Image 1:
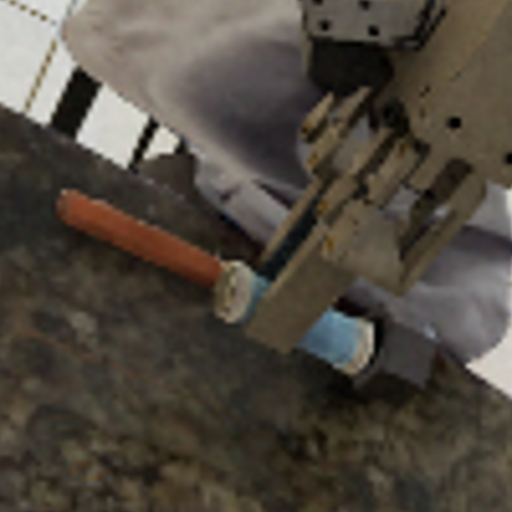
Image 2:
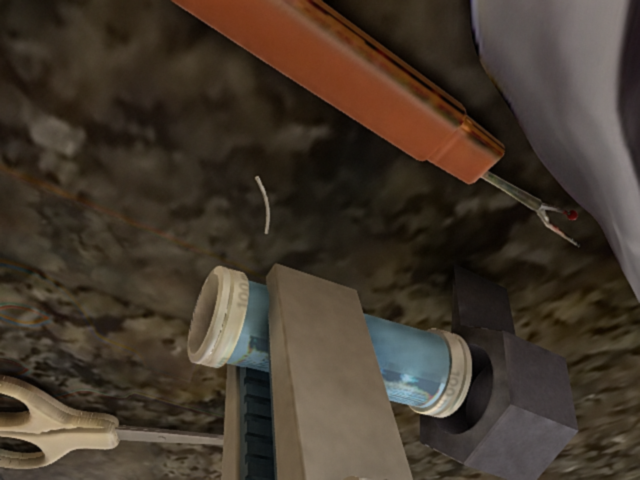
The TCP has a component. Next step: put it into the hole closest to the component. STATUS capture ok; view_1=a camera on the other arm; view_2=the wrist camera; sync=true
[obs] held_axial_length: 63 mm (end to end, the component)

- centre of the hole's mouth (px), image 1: (369, 343)
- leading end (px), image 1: (359, 349)
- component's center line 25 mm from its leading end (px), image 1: (306, 324)
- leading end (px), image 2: (445, 375)
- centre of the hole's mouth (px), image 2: (459, 388)
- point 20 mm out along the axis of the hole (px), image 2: (390, 361)
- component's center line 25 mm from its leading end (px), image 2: (355, 352)
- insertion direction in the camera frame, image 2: [0.86, 0.39, 0.34]
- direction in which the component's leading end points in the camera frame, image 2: [0.89, 0.29, 0.36]
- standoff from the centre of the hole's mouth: 3 mm
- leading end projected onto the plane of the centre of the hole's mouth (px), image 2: (454, 378)
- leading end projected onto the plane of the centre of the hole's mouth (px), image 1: (365, 351)
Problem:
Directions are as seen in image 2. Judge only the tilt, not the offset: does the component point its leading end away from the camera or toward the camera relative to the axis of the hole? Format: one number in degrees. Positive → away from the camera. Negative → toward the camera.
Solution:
0.5
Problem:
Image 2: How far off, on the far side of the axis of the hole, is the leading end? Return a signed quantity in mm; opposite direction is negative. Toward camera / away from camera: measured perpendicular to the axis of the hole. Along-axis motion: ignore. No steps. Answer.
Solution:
3
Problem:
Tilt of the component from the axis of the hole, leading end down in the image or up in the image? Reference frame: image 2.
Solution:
up
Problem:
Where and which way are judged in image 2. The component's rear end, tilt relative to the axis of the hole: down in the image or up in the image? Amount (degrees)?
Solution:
5.9 degrees down
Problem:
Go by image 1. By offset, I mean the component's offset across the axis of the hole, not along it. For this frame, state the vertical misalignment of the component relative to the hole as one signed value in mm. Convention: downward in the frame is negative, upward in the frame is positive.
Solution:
-3 mm
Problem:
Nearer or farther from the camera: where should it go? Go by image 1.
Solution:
nearer
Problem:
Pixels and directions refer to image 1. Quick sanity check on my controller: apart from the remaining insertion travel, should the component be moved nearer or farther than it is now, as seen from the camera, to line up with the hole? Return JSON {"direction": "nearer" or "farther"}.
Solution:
{"direction": "nearer"}
